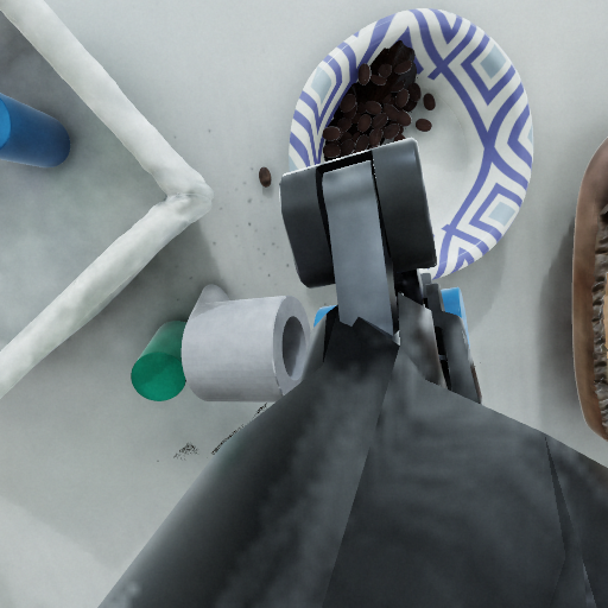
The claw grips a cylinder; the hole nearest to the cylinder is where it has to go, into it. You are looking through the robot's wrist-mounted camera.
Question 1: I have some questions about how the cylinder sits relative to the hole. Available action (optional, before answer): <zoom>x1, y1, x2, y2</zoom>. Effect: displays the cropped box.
<zoom>160, 190, 480, 510</zoom>
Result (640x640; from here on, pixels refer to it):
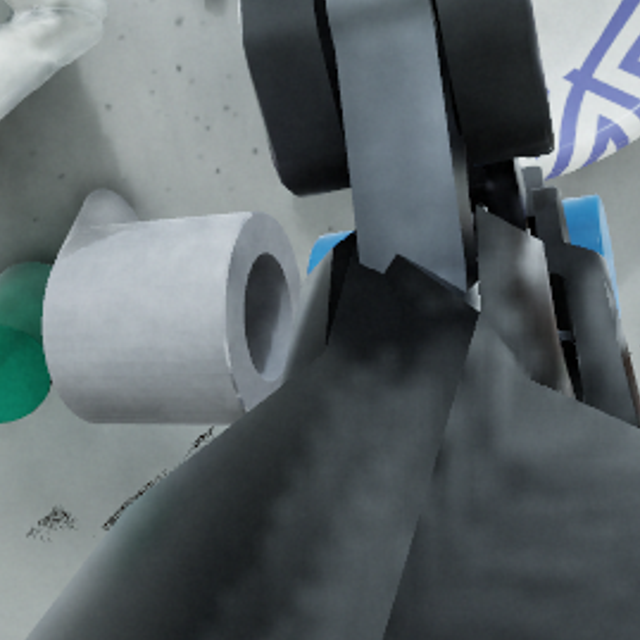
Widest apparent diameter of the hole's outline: 129 px
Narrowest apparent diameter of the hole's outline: 48 px
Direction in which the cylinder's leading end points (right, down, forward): [-0.90, 0.14, 0.42]
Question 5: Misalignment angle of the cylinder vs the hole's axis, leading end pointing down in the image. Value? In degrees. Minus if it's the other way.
+3.2
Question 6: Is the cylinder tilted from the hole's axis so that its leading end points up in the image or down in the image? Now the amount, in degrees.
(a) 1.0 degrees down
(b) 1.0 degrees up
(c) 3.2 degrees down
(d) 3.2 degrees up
c
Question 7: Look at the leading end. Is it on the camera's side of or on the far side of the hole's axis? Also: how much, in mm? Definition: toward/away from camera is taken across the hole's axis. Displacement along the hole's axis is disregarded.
Camera's side, 11.8 mm
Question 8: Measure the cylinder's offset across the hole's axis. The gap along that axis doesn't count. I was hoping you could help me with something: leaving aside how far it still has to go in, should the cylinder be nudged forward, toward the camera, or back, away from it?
back
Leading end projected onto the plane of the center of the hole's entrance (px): (250, 300)
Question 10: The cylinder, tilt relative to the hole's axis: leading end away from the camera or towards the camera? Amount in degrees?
Away, 5.2 degrees
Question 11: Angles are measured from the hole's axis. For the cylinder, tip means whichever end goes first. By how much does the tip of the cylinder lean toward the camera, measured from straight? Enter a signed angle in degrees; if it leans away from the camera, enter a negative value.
-5.2°
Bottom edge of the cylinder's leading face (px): (338, 359)
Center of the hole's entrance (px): (269, 316)
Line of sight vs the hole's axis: 68.0 degrees
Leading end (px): (332, 296)
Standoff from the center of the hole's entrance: 20.6 mm
